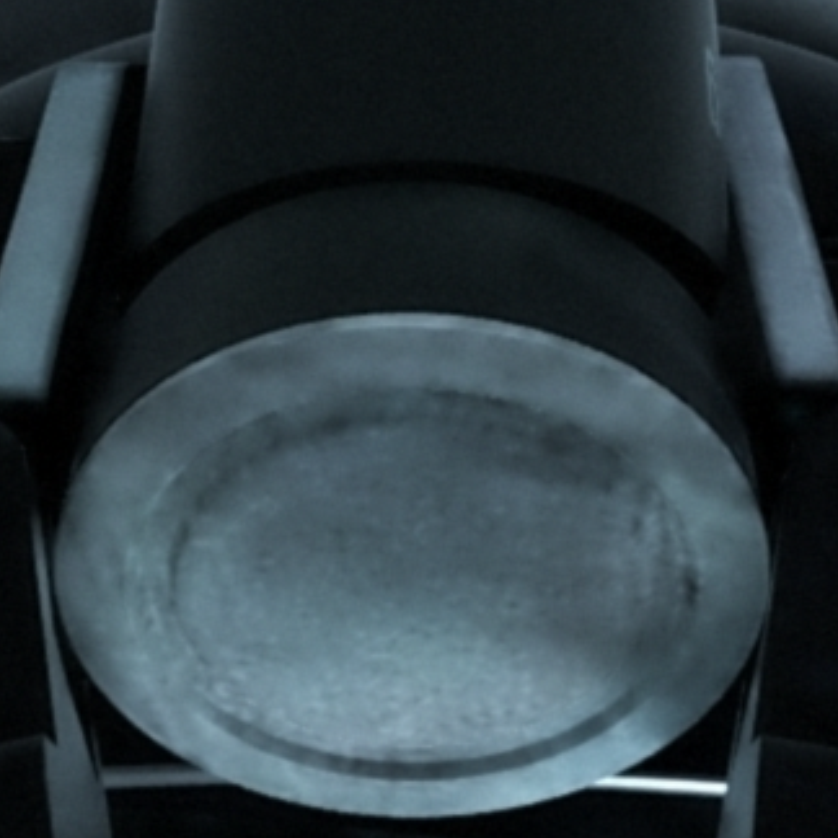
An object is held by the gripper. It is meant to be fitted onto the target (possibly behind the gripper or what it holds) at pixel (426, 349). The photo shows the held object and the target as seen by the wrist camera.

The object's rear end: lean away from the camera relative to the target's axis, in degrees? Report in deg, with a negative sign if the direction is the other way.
-21
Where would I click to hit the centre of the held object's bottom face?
(415, 455)
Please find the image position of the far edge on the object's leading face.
(408, 669)
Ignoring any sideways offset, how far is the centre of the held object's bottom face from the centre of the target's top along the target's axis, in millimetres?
7.9 mm
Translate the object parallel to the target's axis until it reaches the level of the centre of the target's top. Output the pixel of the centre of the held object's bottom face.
(419, 348)
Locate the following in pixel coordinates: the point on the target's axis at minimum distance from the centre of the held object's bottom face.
(422, 456)
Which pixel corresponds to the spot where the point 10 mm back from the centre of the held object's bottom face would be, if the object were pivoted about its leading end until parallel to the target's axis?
(410, 603)
